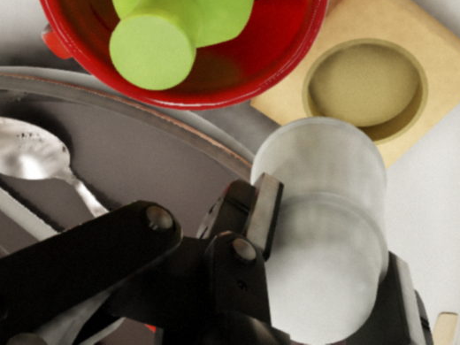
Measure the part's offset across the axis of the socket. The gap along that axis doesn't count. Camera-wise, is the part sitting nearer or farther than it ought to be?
nearer

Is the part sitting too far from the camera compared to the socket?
No

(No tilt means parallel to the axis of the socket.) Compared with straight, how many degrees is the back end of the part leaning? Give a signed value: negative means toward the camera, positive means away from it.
-15°

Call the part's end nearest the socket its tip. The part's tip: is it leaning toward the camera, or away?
away

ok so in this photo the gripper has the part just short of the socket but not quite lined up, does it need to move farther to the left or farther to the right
farther to the right

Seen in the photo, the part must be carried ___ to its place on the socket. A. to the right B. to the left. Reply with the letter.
A

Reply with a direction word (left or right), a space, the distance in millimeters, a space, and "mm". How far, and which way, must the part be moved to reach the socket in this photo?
right 20.2 mm
